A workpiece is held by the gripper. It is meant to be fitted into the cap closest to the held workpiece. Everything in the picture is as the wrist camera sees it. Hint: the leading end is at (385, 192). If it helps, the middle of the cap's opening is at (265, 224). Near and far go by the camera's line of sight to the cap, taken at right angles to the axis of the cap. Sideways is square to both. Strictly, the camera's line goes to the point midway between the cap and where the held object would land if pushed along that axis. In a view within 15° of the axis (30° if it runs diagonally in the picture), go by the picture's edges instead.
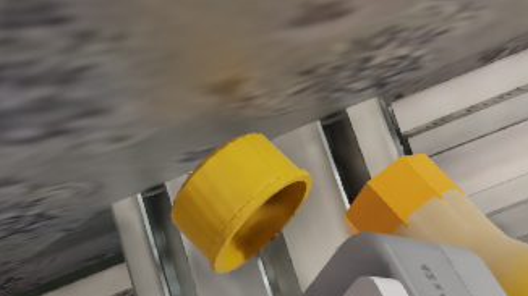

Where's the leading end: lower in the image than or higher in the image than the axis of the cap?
Higher
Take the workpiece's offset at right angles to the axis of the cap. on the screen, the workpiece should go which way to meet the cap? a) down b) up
a
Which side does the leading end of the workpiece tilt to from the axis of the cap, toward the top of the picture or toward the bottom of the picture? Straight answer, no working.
Up
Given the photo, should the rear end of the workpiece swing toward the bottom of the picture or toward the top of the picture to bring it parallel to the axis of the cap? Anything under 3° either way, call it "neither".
Up
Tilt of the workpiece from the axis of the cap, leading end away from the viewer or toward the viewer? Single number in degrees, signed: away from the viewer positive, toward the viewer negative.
9
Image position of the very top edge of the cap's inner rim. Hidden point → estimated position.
(305, 181)
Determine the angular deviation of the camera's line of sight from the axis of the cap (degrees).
74°
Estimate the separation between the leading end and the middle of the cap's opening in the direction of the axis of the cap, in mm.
16.8 mm
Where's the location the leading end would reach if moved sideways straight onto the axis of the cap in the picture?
(312, 271)
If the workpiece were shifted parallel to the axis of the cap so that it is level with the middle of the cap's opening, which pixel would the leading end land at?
(337, 148)
